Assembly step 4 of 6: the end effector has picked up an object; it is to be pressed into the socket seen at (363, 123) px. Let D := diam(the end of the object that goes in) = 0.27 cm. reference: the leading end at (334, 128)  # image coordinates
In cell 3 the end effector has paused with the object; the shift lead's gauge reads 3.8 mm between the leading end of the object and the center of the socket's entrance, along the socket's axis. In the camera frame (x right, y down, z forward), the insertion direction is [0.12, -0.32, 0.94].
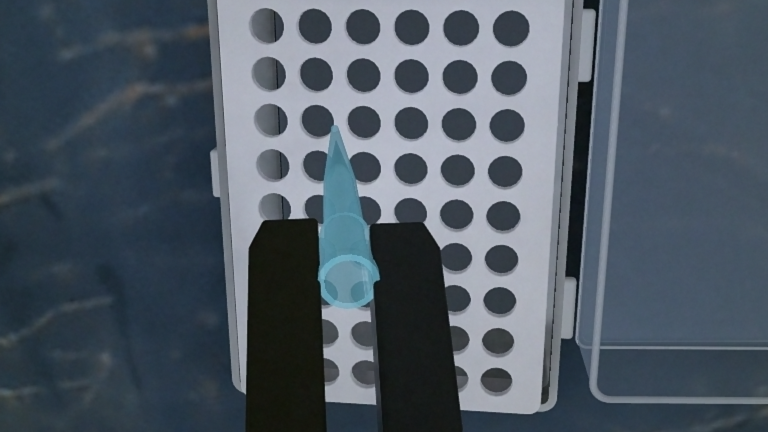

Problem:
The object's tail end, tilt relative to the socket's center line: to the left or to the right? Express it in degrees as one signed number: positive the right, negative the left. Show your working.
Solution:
Leading end at (334, 128)
50 mm back along its center line: (343, 225)
If it were straight, that would be at (282, 196)
The difference has a component of 59.0 px to the right
At about 5.84 px/mm, that's 59.0 / 5.84 = 10.1 mm
Its tail end leans asin(10.1 / 50) = 12° that way, so its leading end points to the left
Answer: 12
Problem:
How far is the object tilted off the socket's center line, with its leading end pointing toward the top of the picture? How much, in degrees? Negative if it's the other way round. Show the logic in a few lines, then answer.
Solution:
Leading end at (334, 128)
50 mm back along its center line: (343, 225)
If it were straight, that would be at (282, 196)
The difference has a component of 29.0 px toward the bottom of the picture
At about 5.62 px/mm, that's 29.0 / 5.62 = 5.2 mm
Its tail end leans asin(5.2 / 50) = 6° that way, so its leading end points toward the top of the picture
Answer: 6
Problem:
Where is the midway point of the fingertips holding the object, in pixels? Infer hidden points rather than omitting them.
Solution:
(344, 238)
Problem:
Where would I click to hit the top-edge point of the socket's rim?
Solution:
(363, 105)
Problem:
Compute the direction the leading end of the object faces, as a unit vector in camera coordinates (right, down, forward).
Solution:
[-0.08, -0.42, 0.90]
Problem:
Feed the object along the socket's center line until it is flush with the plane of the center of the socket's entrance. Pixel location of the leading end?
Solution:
(337, 124)
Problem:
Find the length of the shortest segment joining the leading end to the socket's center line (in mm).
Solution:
5.8 mm
